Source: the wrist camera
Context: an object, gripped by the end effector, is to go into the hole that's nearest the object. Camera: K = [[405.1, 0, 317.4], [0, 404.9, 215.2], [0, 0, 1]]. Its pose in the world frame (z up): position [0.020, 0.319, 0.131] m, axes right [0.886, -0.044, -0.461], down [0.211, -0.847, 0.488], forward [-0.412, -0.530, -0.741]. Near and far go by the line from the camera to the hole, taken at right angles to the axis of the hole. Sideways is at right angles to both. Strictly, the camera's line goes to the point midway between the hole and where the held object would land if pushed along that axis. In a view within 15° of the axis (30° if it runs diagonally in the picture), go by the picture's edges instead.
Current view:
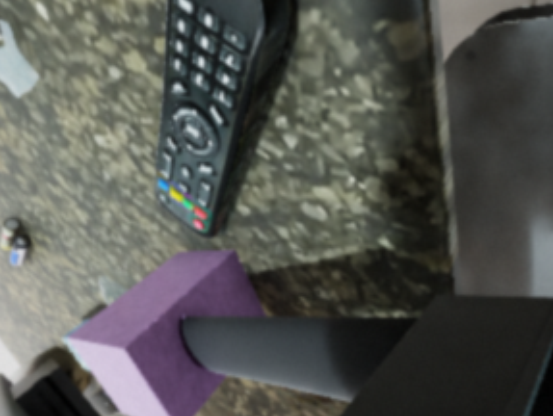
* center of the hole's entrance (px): x=193, y=347
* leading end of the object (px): x=199, y=348
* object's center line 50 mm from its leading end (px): x=249, y=356
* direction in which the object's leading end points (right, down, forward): [-0.68, 0.17, 0.72]
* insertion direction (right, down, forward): [-0.82, 0.07, 0.56]
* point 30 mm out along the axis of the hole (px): x=230, y=353
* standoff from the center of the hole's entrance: 6 mm
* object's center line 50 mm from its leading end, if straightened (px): x=267, y=360
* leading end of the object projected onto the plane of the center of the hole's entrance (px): x=192, y=347

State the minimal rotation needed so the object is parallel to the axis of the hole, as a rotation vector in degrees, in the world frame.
[-3, 7, -11]

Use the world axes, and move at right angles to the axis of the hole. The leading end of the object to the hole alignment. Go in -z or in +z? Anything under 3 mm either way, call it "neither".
neither

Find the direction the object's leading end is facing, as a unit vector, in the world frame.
[-0.86, -0.49, -0.14]

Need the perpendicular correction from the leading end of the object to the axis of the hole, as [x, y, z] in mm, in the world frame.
[0.0, 0.0, -0.5]

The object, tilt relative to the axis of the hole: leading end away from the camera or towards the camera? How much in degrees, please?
away, 13 degrees

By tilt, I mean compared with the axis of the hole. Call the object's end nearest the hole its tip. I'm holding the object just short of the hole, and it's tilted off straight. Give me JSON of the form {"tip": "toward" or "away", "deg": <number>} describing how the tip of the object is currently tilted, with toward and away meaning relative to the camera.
{"tip": "away", "deg": 13}
